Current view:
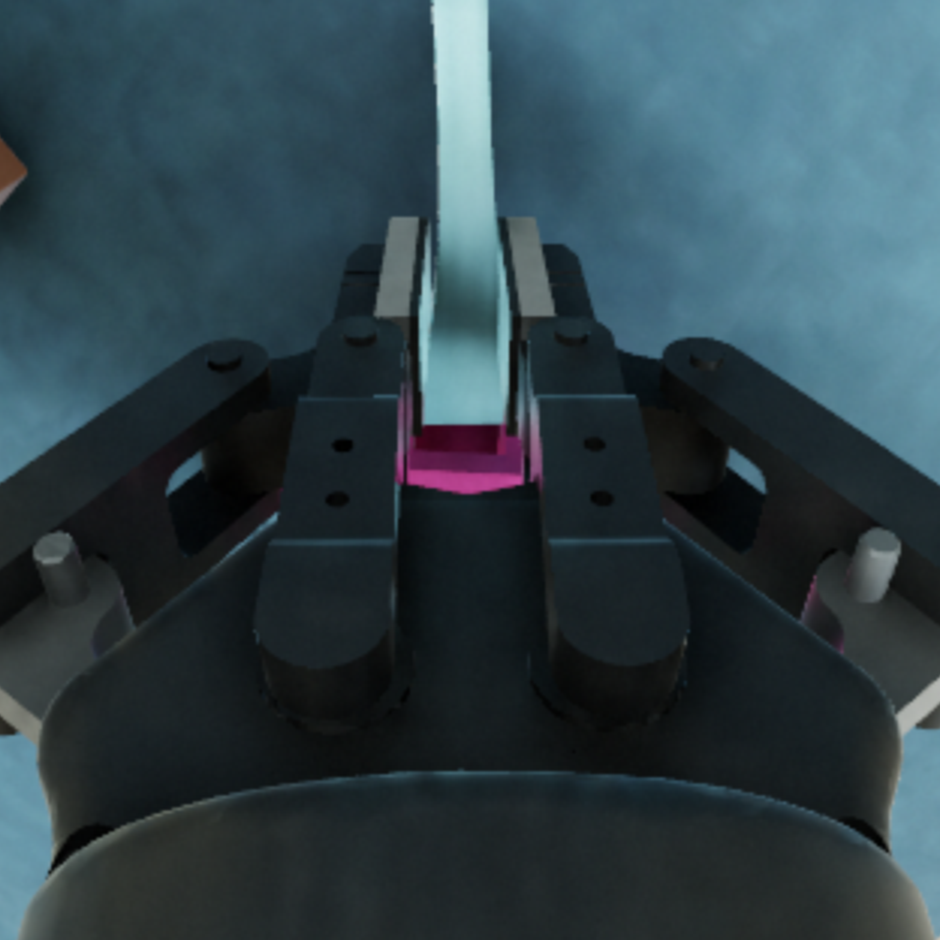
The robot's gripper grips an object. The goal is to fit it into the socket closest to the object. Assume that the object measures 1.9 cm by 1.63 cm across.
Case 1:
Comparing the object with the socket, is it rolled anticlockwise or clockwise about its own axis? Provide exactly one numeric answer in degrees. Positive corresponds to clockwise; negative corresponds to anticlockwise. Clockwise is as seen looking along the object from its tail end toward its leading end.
0
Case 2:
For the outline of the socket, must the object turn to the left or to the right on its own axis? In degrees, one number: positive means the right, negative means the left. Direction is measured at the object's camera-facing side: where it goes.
0
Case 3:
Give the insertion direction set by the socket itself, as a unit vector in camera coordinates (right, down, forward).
[-0.06, 0.91, 0.40]
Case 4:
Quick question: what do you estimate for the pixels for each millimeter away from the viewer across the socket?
2.5
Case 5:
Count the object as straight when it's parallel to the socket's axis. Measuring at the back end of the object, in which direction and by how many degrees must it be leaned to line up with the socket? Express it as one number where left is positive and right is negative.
-5°
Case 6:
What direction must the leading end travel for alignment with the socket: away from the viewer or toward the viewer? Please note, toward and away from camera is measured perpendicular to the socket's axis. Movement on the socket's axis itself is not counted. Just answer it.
toward
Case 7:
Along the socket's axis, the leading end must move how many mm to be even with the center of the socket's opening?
4 mm
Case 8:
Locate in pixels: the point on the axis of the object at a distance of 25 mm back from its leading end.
(455, 277)
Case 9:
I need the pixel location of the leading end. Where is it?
(458, 400)
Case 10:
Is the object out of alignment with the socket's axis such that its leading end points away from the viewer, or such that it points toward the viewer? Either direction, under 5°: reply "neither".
neither
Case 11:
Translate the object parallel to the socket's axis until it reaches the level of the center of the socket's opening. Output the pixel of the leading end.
(457, 420)
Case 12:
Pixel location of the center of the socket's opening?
(458, 425)
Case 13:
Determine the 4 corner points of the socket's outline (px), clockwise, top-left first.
(416, 399), (501, 403), (505, 454), (411, 449)
